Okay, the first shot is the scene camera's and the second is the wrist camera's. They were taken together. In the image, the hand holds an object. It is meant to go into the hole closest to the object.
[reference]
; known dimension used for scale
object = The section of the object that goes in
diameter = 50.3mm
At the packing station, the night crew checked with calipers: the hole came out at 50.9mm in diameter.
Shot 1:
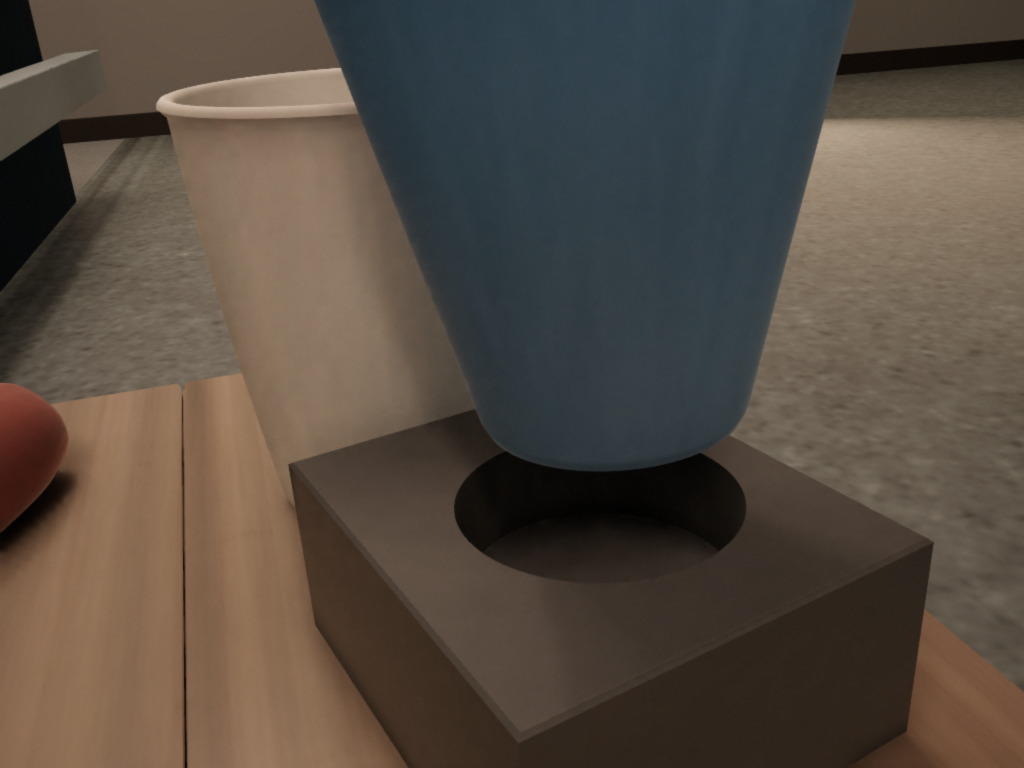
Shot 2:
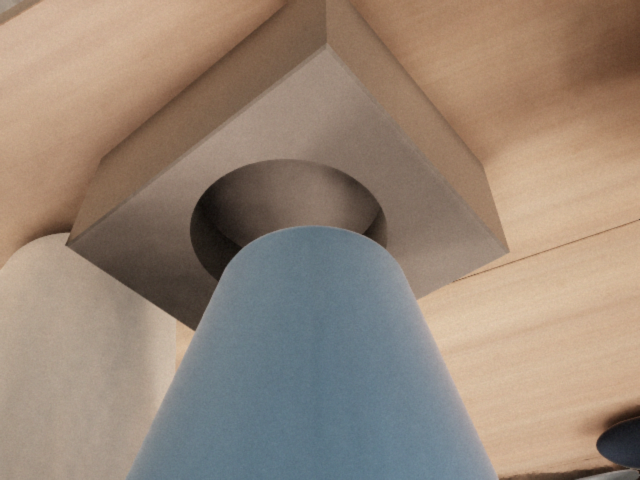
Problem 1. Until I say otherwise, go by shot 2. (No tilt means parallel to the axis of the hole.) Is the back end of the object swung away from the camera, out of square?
Yes
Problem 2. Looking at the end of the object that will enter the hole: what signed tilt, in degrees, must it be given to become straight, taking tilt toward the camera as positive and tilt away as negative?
-2.8°
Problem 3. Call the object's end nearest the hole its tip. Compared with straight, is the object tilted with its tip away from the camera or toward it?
It's tilted with its tip toward the camera.
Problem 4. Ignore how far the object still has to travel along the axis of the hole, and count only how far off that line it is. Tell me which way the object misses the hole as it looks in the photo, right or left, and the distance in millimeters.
Right, 6.3 millimeters
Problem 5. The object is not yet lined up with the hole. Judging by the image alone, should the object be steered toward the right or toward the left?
Toward the left
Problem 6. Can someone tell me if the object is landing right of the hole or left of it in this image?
It's landing right of it.
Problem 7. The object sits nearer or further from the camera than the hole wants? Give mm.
Nearer, 3.5 mm.
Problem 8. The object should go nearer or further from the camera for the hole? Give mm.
Further, 3.5 mm.
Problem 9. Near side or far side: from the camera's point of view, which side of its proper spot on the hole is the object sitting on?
Near side
